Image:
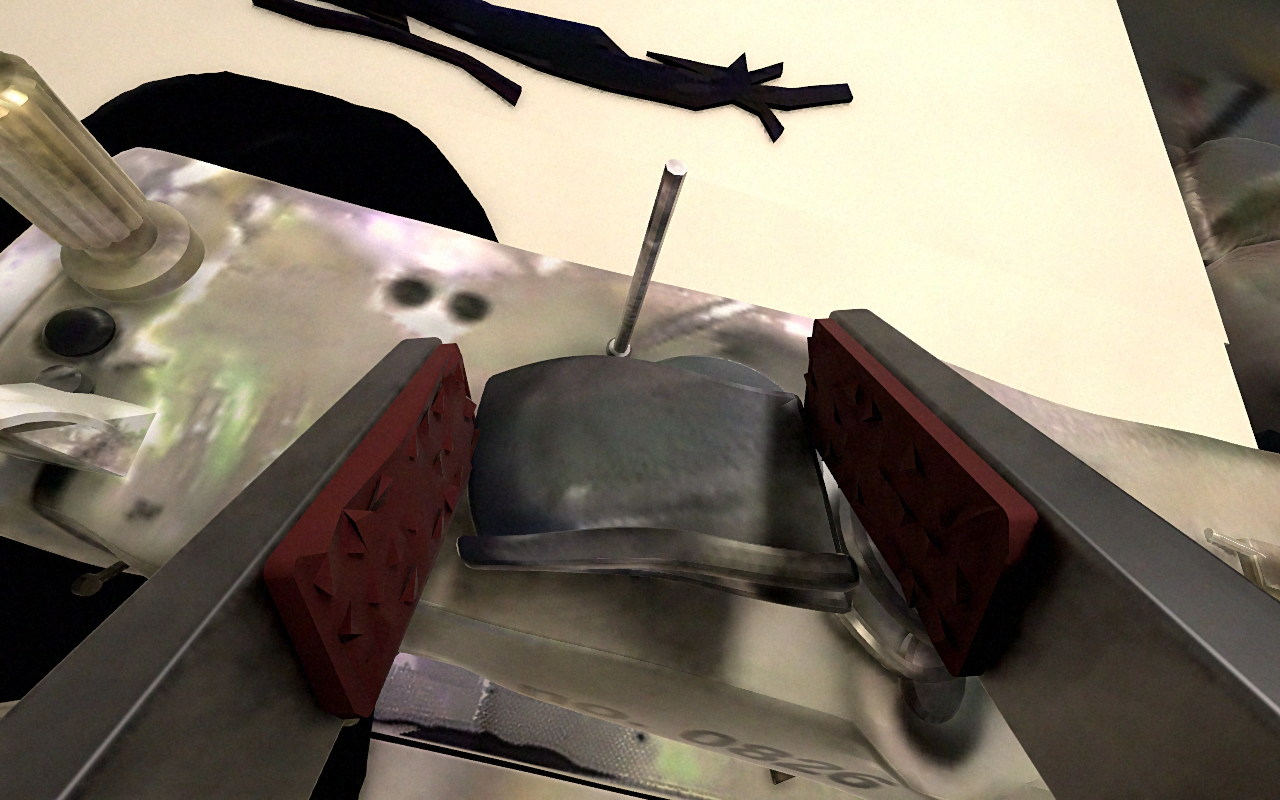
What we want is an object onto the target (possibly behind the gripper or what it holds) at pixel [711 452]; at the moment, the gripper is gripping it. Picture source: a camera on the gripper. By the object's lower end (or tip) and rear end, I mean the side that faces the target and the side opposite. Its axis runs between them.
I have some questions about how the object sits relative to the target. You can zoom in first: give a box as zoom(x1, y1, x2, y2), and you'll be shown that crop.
zoom(190, 120, 870, 800)
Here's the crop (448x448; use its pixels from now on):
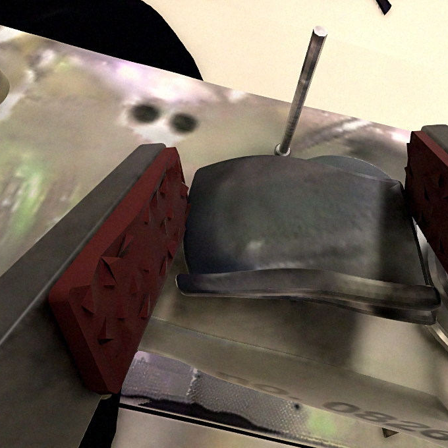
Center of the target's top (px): (343, 219)
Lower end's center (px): (303, 227)
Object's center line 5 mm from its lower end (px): (303, 217)
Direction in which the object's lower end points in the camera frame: [0.03, 0.49, 0.87]
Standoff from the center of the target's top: 1.44 cm
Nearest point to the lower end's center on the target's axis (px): (362, 198)
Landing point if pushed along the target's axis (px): (292, 245)
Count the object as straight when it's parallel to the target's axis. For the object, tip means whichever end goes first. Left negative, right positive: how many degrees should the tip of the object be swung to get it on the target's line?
-11.6°
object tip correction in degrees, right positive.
-11.6
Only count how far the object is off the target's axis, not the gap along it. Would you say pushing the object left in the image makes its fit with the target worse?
Yes
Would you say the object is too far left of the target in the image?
Yes
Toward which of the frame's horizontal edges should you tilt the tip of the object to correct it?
Toward the top edge
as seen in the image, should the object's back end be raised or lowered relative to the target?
it should be lowered.
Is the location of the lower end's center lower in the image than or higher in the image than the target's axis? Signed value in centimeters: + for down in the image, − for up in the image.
+0.74
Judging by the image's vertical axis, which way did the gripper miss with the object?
Down
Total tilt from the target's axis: 12.5 degrees
